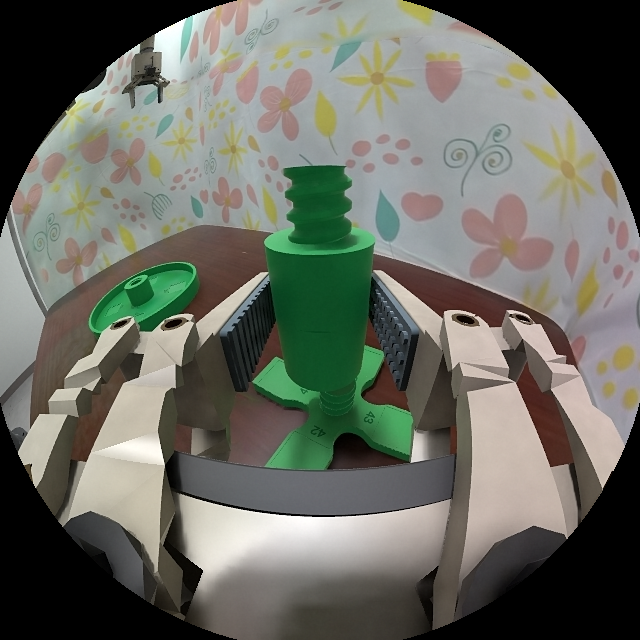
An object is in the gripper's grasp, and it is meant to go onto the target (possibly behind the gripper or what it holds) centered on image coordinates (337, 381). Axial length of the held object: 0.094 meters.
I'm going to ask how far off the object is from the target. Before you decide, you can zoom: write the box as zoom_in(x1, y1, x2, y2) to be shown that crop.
zoom_in(240, 210, 490, 460)
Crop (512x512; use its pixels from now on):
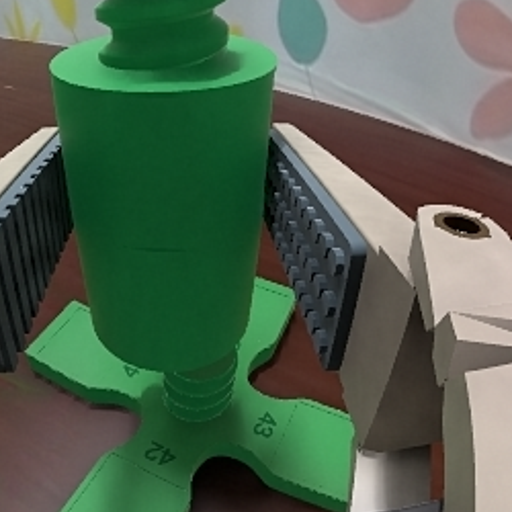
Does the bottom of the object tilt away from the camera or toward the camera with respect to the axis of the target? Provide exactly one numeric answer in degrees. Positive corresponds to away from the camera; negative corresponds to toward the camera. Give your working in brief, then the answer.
Bottom at (170, 308)
50 mm back along its center line: (165, 134)
If it were straight, that would be at (169, 137)
The difference has a component of 2.9 px away from the camera
At about 2.29 px/mm, that's 2.9 / 2.29 = 1.3 mm
Its top leans asin(1.3 / 50) = 1° that way, so its bottom points toward the camera
Answer: -1
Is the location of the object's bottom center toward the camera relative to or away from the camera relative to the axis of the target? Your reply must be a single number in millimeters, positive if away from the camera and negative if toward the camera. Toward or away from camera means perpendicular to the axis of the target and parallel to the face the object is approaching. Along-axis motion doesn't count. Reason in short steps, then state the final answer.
Bottom at (170, 308), target at (199, 351)
Gap along the axis ≈ 22.9 mm
Pushed straight on, it lands at (170, 358)
Its miss has a component of 7.9 px toward the camera
Scale that way ≈ 2.64 px/mm
Offset = 7.9 / 2.64 = 3.0 mm
Answer: -3.0
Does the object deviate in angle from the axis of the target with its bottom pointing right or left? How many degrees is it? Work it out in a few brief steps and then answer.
Bottom at (170, 308)
50 mm back along its center line: (165, 134)
If it were straight, that would be at (169, 137)
The difference has a component of 4.4 px left
At about 5.0 px/mm, that's 4.4 / 5.0 = 0.9 mm
Its top leans asin(0.9 / 50) = 1° that way, so its bottom points right
Answer: 1 degree right
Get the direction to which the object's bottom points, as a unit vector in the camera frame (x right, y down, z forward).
[0.03, 0.80, 0.60]
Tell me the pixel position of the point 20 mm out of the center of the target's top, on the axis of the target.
(203, 307)
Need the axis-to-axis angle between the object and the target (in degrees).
2
